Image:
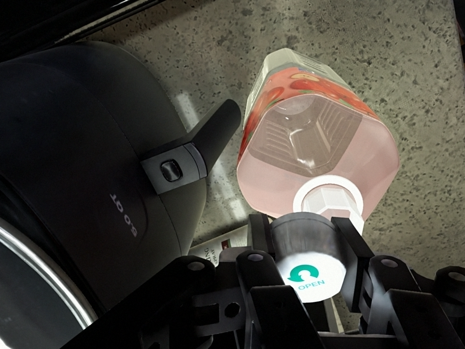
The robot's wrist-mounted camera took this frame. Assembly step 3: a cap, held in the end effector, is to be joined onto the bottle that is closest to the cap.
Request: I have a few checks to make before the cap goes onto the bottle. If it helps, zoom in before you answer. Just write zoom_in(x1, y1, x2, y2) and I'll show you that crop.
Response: zoom_in(180, 149, 380, 349)
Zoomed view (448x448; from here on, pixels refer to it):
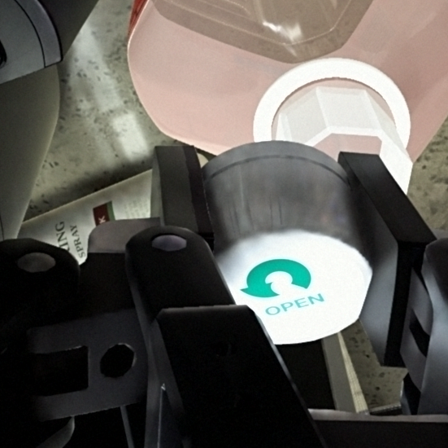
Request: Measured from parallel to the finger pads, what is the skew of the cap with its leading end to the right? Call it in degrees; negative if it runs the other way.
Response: 0
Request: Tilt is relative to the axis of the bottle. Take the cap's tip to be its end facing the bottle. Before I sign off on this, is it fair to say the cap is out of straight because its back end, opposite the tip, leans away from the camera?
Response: Yes
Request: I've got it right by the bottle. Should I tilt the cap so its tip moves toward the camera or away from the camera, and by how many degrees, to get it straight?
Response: Tip away from the camera, 12°
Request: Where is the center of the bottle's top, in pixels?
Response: (346, 181)
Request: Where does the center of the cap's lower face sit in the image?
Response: (268, 202)
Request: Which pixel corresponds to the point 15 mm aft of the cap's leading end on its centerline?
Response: (278, 265)
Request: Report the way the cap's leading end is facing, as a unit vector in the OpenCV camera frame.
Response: [0.03, -0.59, 0.81]
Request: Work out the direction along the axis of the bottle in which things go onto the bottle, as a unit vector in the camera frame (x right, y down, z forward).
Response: [0.07, -0.40, 0.91]
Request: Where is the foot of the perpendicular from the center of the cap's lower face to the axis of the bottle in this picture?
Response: (352, 200)
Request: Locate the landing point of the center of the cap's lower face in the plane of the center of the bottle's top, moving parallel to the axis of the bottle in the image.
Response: (264, 183)
